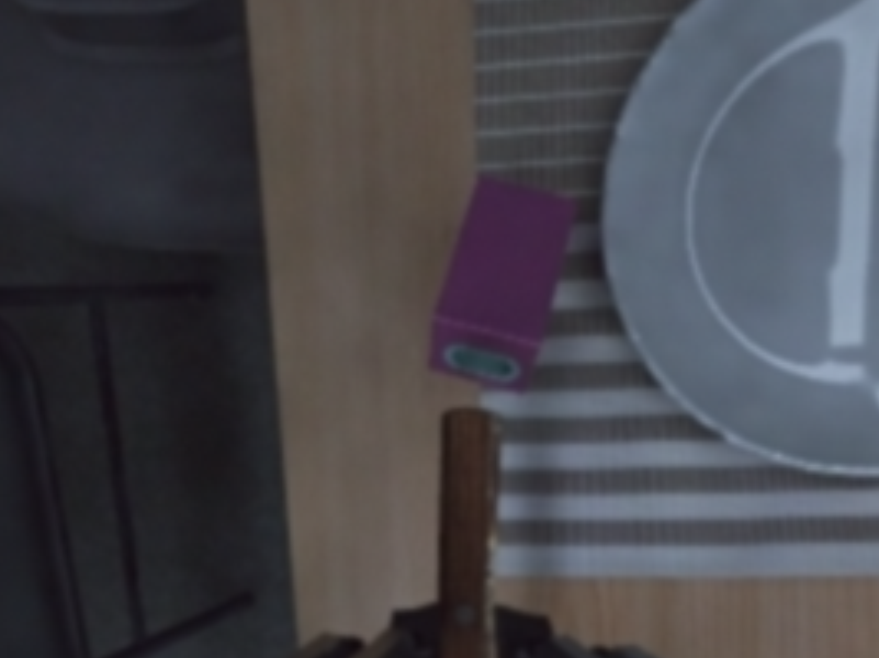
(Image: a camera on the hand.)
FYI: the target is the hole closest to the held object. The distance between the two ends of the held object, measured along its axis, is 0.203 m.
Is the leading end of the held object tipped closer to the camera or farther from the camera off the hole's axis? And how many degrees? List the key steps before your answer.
If it were straight, the held object would be seen about 66° from end-on
It's seen about 81° from end-on
Its back end leans 81 - 66 = 15° farther from the camera, so its leading end points closer to the camera
Answer: Closer, 15°

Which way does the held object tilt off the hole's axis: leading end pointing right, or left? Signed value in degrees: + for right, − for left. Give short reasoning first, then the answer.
Leading end at (472, 408)
50 mm back along its center line: (465, 569)
If it were straight, that would be at (429, 559)
The difference has a component of 39.0 px right
At about 3.35 px/mm, that's 39.0 / 3.35 = 11.6 mm
Its back end leans asin(11.6 / 50) = 13° that way, so its leading end points left
Answer: -13

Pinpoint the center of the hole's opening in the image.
(481, 363)

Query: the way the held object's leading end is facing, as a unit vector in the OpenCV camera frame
[0.05, -0.99, 0.13]

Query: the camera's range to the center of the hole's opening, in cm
24.6 cm

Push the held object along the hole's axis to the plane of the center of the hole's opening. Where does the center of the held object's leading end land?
(485, 360)
